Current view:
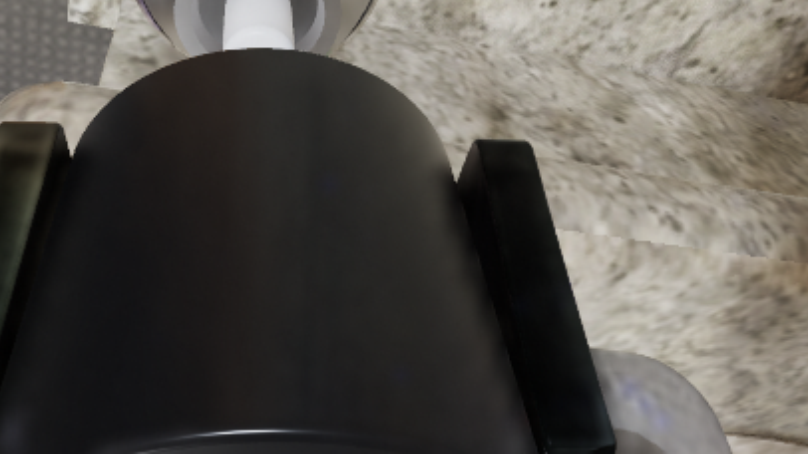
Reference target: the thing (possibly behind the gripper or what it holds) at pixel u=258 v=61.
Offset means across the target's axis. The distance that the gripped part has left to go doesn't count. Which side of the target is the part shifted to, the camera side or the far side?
The far side, 3.8 mm.

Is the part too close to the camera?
No.

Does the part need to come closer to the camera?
Yes.
